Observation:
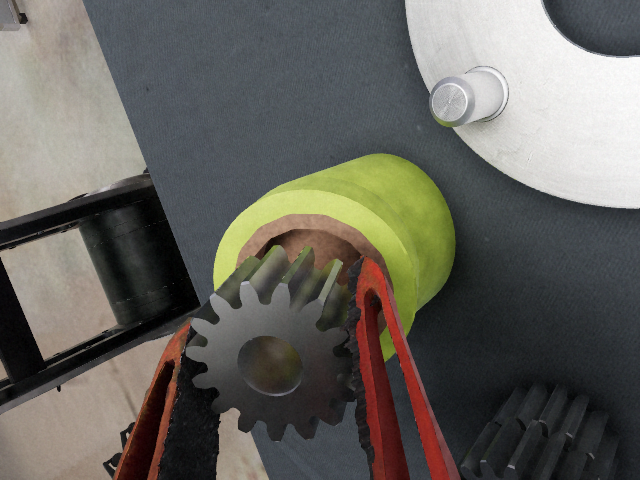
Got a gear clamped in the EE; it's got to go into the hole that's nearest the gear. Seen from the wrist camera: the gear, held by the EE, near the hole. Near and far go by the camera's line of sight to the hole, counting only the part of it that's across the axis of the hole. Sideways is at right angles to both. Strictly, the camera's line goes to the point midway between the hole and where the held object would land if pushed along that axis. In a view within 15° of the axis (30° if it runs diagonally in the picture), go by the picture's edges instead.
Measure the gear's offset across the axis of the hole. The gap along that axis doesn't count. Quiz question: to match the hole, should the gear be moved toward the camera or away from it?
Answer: Away from it
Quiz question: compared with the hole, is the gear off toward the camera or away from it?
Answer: Toward it
